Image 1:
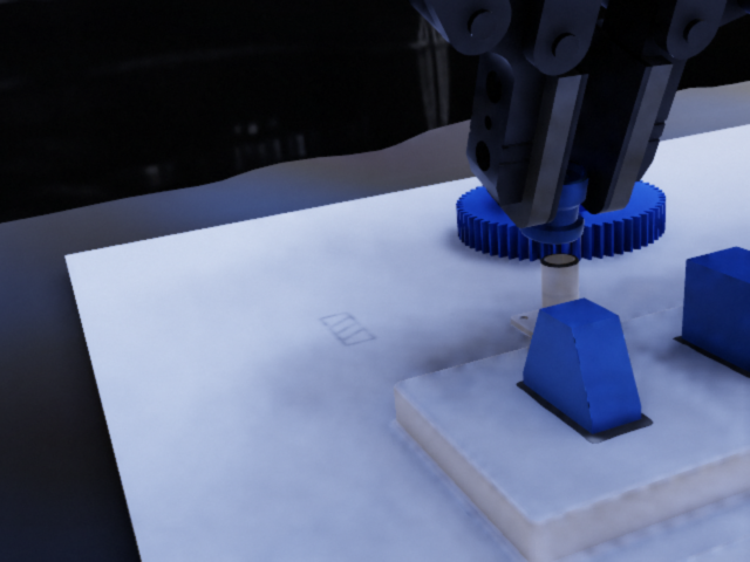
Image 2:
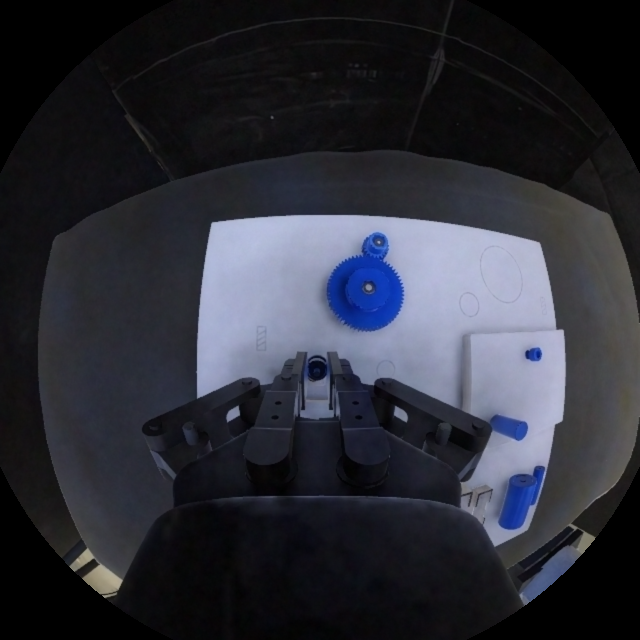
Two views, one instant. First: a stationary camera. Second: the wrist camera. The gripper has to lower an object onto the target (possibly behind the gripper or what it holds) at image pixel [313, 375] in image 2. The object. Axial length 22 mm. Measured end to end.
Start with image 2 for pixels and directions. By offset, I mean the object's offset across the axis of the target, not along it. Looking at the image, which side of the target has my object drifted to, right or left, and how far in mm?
Right, 2.9 mm
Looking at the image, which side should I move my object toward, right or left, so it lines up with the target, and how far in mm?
Left, 2.9 mm
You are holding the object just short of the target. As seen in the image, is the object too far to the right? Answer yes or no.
Yes
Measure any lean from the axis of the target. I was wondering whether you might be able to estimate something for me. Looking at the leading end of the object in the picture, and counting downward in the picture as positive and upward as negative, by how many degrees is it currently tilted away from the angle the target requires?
-13°
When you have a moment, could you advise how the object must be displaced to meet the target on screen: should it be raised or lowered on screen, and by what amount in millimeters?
Lowered, 8.3 mm
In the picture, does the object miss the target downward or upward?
It misses upward in the picture.
